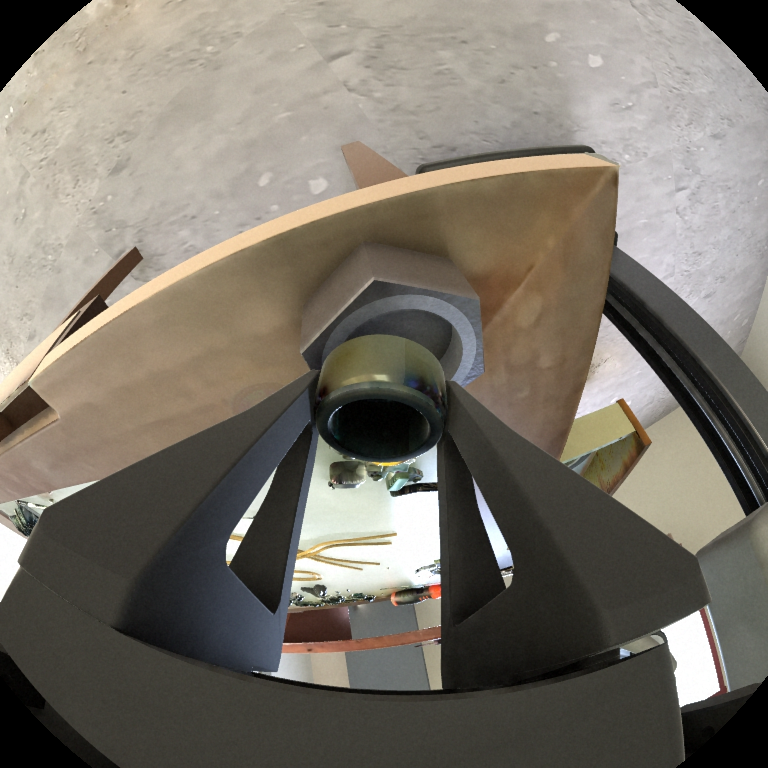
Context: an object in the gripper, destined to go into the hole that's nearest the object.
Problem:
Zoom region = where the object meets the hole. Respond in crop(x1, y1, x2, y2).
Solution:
crop(220, 210, 520, 510)
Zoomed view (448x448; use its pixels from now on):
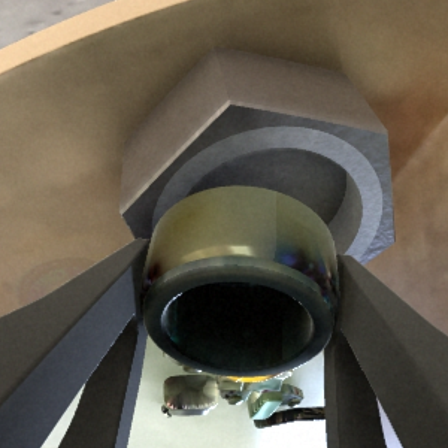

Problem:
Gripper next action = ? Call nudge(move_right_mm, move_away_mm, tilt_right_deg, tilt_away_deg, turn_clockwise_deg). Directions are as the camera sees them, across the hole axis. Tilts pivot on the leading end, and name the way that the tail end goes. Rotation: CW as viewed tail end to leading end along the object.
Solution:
nudge(6.5, -0.8, 11, 1, 0)

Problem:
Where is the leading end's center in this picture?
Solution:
(242, 255)

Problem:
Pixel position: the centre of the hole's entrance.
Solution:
(270, 229)

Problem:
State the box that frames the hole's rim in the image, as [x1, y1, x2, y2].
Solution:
[174, 148, 362, 293]

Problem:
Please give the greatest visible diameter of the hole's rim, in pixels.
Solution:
192 px

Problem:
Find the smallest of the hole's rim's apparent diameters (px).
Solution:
141 px

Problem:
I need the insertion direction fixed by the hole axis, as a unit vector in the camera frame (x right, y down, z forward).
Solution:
[-0.15, -0.71, 0.69]

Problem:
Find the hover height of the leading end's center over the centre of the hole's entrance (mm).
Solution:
4.3 mm

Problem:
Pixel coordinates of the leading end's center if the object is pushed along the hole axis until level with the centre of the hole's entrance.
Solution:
(239, 240)
